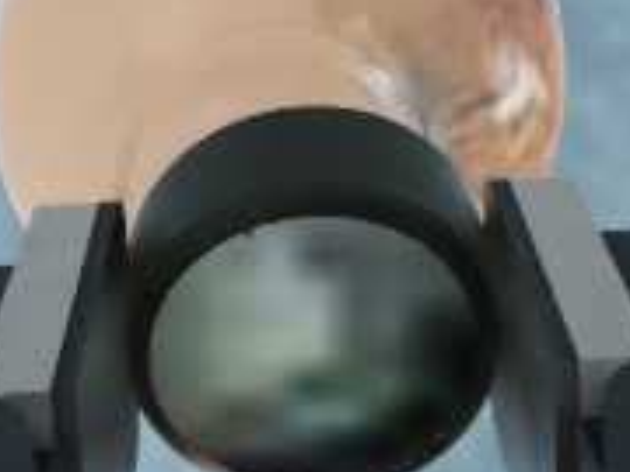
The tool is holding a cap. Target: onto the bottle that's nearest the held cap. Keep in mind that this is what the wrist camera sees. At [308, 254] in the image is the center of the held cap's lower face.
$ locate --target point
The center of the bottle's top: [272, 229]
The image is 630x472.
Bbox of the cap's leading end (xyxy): [129, 98, 483, 401]
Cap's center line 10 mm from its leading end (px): [309, 323]
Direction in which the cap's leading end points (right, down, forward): [-0.01, -0.42, 0.91]
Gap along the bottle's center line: 8.0 mm
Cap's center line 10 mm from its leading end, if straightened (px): [309, 300]
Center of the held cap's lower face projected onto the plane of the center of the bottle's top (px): [307, 221]
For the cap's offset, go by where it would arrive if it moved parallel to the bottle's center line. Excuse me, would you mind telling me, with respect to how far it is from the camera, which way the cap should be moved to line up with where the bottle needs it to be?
Farther from the camera
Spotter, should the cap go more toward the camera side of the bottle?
No
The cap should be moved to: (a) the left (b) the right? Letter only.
a
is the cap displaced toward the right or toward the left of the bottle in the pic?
toward the right
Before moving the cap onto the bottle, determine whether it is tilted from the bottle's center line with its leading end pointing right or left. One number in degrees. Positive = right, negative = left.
0
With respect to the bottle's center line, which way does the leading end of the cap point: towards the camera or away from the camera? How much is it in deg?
12 deg towards
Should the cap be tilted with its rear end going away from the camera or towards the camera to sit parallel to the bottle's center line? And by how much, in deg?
12 deg towards
